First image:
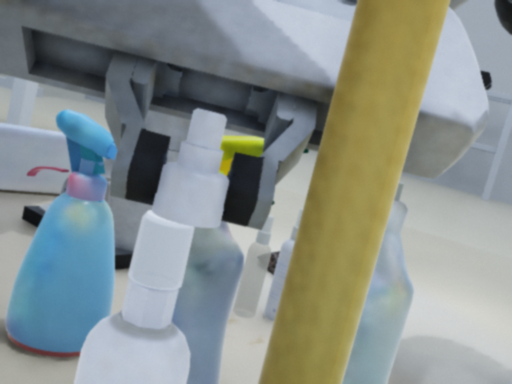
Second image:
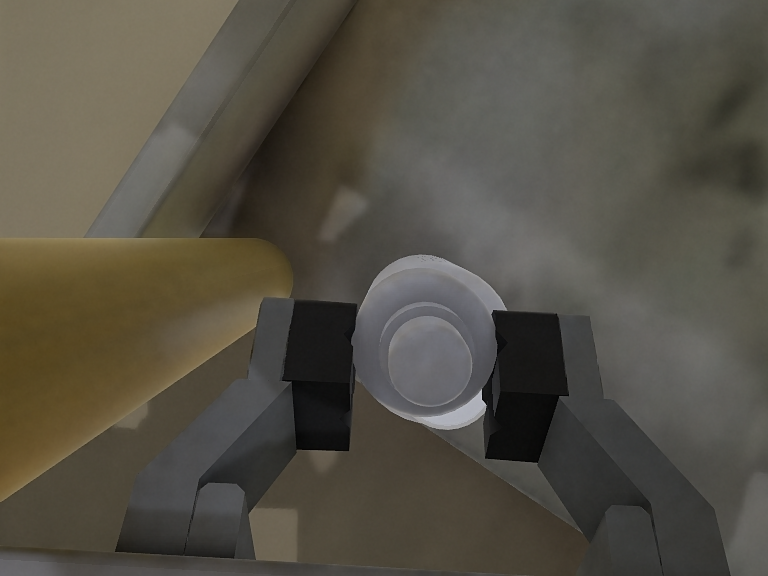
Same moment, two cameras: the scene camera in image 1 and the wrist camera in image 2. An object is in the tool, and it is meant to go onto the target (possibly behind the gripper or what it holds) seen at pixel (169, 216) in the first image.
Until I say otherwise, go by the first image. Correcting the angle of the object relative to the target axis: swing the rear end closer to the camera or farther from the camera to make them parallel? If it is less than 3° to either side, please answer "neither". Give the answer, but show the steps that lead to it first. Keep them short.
If it were straight, the object would be seen about 78° from end-on
It's seen about 78° from end-on
Its rear end leans 78 - 78 = 0°
Final answer: neither
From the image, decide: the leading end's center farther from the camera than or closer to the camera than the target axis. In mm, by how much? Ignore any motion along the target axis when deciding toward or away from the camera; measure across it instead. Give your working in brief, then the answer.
Leading end at [186, 217], target at [169, 216]
Gap along the axis ≈ 2.7 mm
Pushed straight on, it lands at [184, 225]
Its miss has a component of 5.6 px closer to the camera
Scale that way ≈ 0.68 px/mm
Offset = 5.6 / 0.68 = 8.2 mm
Final answer: Closer, 8.2 mm
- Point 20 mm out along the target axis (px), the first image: [183, 157]
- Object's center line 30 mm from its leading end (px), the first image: [208, 124]
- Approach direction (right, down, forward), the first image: [-0.25, 0.96, 0.14]
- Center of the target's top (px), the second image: [447, 381]
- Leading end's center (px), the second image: [420, 333]
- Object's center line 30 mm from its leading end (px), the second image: [429, 361]
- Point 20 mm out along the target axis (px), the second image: [456, 405]
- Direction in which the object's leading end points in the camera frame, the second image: [0.01, -0.07, 1.00]
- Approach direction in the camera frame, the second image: [0.01, -0.06, 1.00]
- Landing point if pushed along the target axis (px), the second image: [420, 331]
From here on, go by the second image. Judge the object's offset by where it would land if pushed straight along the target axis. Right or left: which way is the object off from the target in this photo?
It's off to the left.
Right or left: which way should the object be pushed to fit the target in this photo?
It should be pushed to the right.
